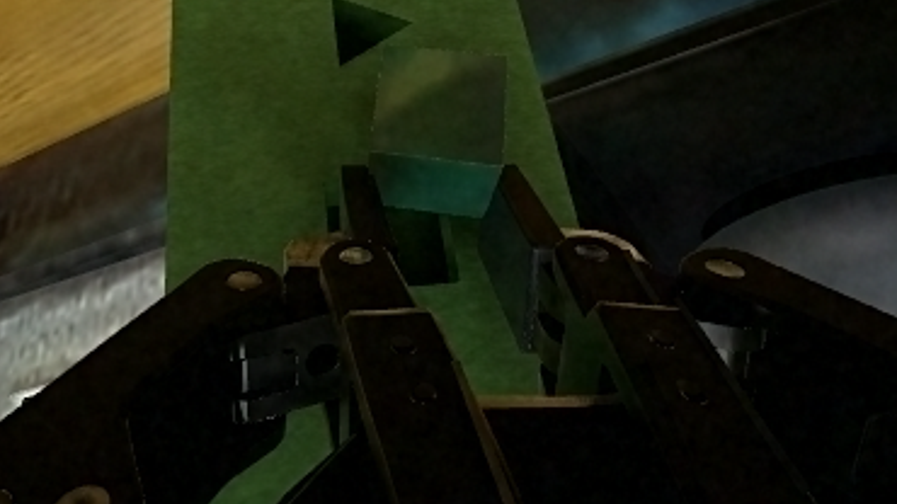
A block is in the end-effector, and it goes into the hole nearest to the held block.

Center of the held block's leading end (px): (430, 159)
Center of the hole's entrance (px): (388, 229)
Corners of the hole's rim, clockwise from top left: (323, 180), (439, 169), (460, 282), (333, 293)
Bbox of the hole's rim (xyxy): [323, 169, 460, 293]
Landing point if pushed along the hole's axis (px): (427, 181)
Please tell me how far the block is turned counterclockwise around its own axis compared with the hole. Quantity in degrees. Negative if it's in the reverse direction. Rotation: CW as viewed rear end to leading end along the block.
-13
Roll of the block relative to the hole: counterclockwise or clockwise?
Clockwise
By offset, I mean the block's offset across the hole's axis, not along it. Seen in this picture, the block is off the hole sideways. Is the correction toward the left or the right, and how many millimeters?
Toward the left, 7.6 mm
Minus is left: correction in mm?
-7.6 mm
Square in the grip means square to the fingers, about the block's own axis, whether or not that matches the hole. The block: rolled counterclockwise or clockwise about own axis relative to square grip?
Clockwise
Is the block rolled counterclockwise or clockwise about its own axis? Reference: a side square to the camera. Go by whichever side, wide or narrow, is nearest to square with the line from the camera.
Counterclockwise
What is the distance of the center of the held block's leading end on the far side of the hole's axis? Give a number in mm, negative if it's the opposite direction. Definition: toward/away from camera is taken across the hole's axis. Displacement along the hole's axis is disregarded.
13.2
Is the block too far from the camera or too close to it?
Too far from the camera, by 13.2 mm.
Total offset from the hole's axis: 15.2 mm
